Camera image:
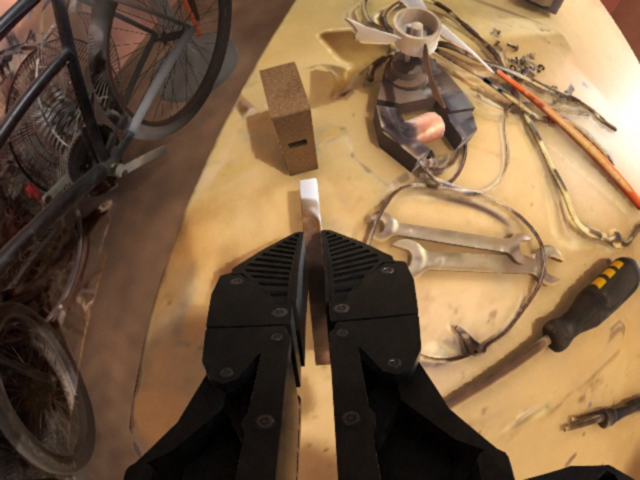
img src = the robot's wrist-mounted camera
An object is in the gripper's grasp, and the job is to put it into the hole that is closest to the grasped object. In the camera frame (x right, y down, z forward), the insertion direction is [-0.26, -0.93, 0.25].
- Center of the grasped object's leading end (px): (308, 180)
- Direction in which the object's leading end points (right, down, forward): [-0.09, -0.97, 0.24]
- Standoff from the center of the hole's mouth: 20.4 mm
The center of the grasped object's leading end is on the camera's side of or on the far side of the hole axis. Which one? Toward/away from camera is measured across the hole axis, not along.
Far side
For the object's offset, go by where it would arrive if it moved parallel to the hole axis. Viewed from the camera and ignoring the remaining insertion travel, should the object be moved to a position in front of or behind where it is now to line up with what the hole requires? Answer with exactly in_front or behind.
in_front
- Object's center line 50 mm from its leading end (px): (316, 272)
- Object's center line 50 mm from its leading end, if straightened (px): (333, 269)
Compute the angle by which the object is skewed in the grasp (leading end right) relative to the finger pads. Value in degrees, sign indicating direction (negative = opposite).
-1.2
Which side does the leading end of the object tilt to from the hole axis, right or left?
Right
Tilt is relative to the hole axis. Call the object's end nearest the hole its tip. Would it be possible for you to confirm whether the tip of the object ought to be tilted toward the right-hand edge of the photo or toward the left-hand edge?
It ought to be tilted toward the left-hand edge.
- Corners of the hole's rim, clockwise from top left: (287, 144), (306, 138), (307, 144), (288, 149)
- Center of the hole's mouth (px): (297, 144)
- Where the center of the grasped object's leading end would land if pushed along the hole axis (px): (299, 149)
